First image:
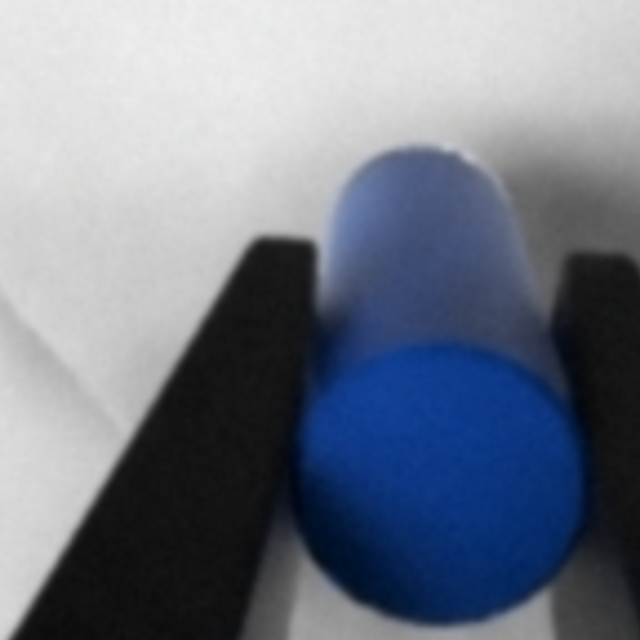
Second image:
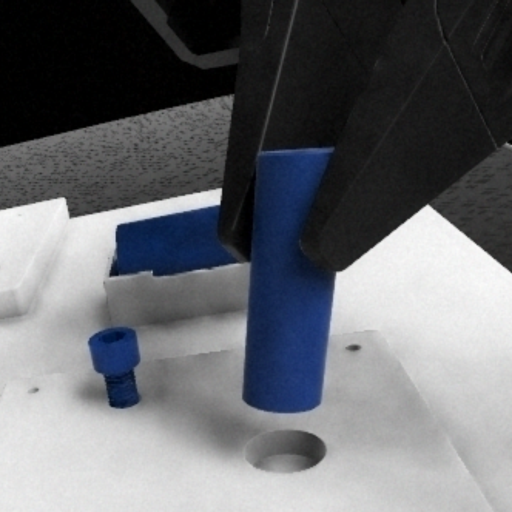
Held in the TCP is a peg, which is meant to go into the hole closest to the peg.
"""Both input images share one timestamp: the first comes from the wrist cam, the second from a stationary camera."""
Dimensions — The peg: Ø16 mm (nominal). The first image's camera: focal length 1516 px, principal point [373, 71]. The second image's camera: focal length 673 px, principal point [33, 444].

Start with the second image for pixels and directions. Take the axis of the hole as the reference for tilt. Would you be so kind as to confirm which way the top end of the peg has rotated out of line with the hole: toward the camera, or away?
Away
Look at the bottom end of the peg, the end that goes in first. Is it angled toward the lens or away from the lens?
toward
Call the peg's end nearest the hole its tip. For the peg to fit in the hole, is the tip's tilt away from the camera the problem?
No
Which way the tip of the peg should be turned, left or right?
It should be turned to the right.
